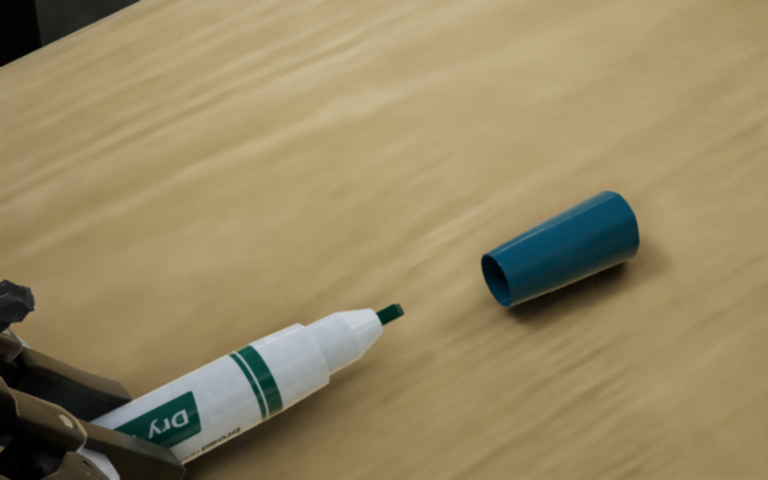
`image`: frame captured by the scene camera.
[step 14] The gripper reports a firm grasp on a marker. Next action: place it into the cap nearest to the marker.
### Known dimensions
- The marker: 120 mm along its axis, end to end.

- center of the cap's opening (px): (496, 280)
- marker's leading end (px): (403, 307)
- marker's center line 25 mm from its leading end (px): (309, 355)
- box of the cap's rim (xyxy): [481, 255, 511, 306]
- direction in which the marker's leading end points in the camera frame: [0.85, -0.43, 0.29]
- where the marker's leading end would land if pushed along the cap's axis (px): (494, 265)
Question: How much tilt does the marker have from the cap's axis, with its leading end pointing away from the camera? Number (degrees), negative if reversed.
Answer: -3
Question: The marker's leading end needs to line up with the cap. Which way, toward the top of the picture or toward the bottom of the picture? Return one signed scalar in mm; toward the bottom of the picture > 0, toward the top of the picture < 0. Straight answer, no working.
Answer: +3
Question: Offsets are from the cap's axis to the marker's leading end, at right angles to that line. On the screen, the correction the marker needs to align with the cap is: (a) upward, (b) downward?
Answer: (b) downward
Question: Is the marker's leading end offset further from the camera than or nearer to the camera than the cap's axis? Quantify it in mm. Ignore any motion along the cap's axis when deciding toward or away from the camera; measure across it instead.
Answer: 3 mm nearer
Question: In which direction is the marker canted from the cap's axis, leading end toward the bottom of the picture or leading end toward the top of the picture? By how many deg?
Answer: 2° up
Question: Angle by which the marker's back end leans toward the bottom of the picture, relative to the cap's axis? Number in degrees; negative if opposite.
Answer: +2
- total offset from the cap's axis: 5 mm
